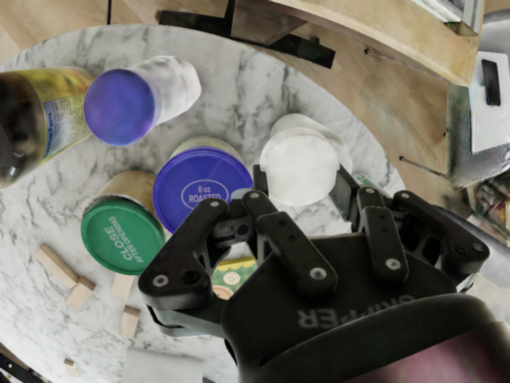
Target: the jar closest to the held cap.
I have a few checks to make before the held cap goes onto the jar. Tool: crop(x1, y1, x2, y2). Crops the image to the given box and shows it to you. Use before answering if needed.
crop(180, 30, 400, 250)
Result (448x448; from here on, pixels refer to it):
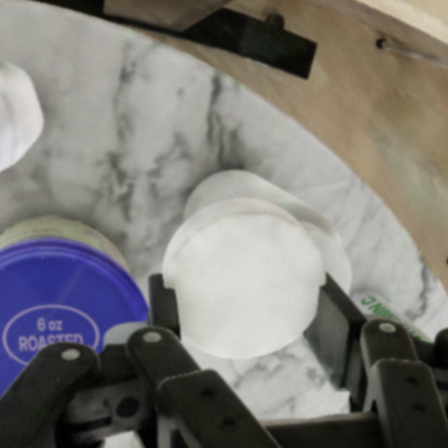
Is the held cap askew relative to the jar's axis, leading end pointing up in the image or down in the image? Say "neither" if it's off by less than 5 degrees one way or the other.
neither
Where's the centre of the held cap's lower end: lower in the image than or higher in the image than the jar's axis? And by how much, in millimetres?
higher, 10 mm
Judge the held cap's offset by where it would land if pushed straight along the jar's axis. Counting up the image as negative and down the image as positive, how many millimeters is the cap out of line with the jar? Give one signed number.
-10 mm
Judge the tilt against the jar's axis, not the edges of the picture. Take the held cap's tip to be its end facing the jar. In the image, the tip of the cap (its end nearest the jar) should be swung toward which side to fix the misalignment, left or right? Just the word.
left
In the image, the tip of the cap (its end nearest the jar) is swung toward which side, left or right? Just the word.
right
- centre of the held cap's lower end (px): (239, 271)
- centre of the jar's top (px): (299, 285)
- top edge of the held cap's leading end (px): (244, 196)
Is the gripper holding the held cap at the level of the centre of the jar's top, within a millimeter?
no
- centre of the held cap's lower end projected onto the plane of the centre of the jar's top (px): (229, 258)
